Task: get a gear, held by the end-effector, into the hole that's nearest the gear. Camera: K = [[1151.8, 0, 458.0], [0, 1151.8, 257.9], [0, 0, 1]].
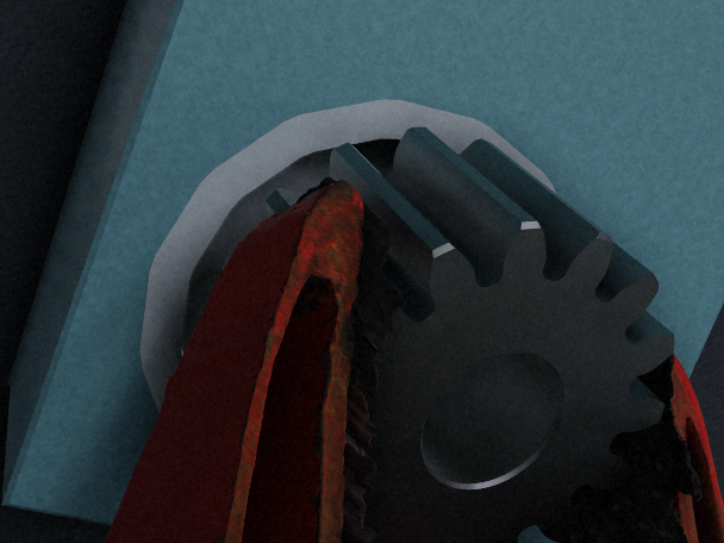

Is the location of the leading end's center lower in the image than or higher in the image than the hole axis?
Higher
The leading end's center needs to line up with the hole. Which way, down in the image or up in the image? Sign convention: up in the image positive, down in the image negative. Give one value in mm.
-4.7
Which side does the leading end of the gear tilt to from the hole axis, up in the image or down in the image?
Up
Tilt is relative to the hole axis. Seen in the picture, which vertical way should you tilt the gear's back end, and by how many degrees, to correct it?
Up, 10°
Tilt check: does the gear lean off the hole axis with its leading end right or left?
Left
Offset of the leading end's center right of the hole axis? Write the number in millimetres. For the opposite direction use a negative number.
0.9
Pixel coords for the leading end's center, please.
(393, 301)
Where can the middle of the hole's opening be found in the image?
(376, 326)
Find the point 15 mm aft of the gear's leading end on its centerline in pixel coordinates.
(449, 368)
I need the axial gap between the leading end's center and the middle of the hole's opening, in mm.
4.6
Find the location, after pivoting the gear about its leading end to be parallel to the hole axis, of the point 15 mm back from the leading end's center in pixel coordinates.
(432, 349)
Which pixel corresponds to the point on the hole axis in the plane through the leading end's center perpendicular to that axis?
(386, 340)
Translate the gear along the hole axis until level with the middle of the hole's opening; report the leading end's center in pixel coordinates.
(382, 288)
